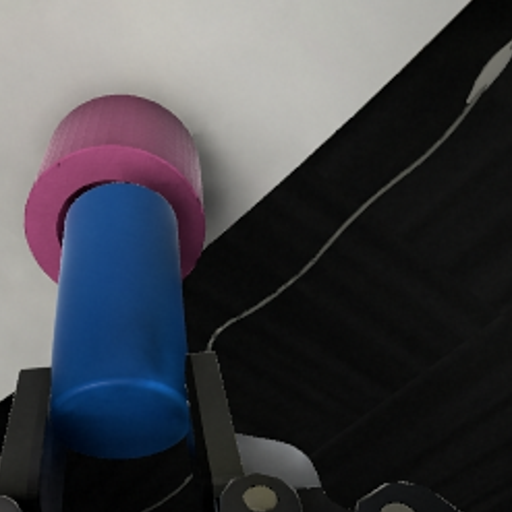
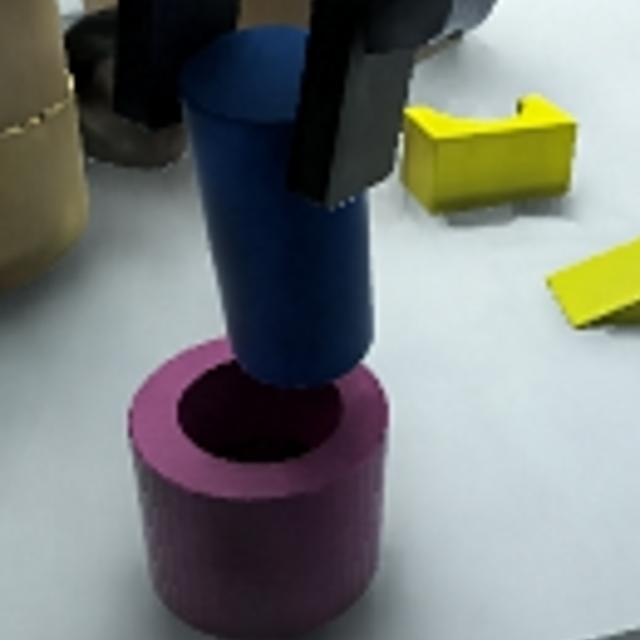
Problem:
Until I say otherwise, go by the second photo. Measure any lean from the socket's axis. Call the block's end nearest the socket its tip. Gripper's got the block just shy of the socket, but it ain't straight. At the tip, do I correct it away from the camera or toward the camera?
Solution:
Toward
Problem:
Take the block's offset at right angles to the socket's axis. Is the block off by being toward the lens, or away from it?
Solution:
Away from the lens, 5.7 mm.
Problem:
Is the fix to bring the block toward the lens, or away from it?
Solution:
Toward the lens, 5.7 mm.
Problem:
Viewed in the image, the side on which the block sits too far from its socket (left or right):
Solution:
Right
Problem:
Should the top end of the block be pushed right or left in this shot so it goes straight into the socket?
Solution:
Right.
